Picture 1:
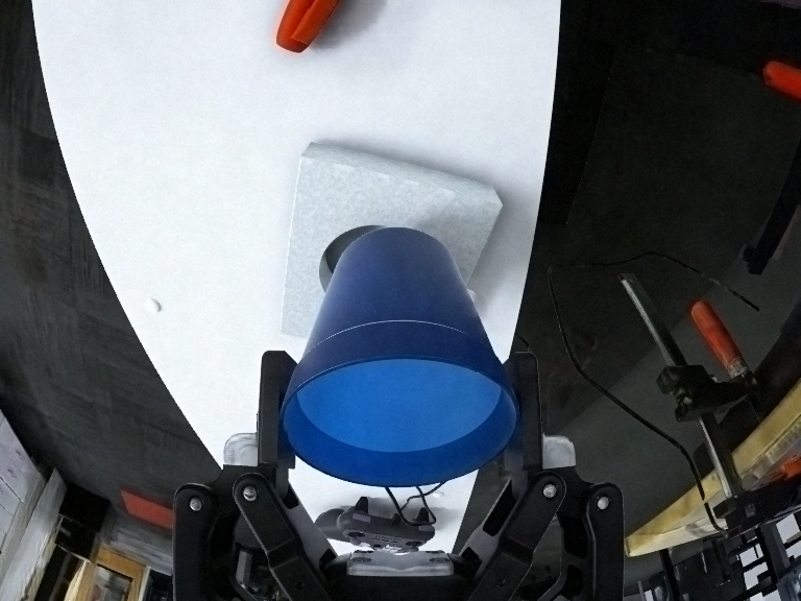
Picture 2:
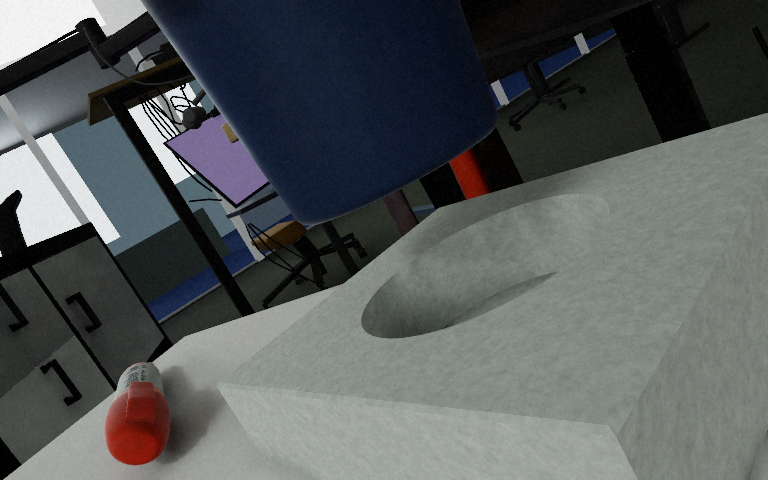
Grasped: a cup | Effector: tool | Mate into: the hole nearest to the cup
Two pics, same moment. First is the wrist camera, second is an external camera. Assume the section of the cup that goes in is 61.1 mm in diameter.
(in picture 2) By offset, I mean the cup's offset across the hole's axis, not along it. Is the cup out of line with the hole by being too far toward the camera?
No

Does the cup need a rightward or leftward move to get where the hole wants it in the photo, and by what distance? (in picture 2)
Rightward, 6.9 mm
